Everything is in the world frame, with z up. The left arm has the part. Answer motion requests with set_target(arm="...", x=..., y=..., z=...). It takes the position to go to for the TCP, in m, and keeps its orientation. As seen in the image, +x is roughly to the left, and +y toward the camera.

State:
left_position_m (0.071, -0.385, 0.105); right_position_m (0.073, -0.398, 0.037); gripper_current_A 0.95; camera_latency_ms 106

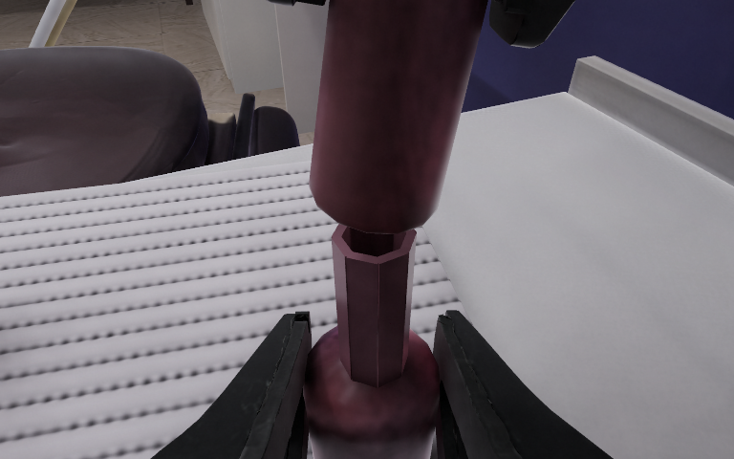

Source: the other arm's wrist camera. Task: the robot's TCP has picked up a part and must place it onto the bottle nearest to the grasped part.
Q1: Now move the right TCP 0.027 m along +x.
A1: set_target(arm="right", x=0.100, y=-0.398, z=0.037)
